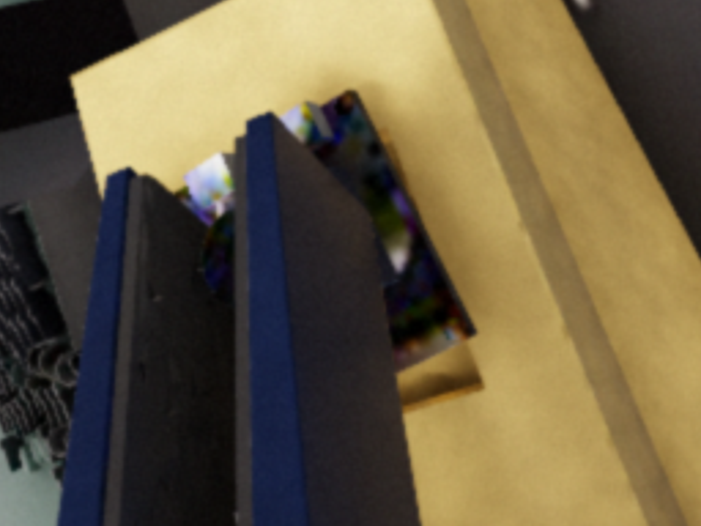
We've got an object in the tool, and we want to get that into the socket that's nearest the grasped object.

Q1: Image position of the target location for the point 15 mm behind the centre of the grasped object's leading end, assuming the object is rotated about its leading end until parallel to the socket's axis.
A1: [263, 269]
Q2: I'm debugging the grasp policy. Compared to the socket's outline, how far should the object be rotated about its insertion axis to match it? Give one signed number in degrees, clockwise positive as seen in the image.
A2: 7°
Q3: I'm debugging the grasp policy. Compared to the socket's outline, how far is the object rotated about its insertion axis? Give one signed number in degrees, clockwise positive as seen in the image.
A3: -7°
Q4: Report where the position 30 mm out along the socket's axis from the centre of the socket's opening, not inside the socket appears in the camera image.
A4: [226, 309]
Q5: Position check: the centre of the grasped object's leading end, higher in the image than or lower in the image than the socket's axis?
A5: Higher
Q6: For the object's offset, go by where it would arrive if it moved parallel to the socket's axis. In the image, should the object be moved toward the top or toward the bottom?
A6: Bottom
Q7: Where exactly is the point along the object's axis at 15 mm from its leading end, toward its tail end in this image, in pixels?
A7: [263, 267]
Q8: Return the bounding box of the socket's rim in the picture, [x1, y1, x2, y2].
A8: [181, 124, 485, 459]
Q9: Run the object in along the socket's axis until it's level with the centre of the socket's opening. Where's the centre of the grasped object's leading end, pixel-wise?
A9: [319, 262]
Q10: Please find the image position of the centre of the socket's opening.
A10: [320, 291]
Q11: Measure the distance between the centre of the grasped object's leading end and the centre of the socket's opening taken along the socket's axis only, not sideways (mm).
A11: 4.1
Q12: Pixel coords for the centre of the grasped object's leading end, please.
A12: [308, 263]
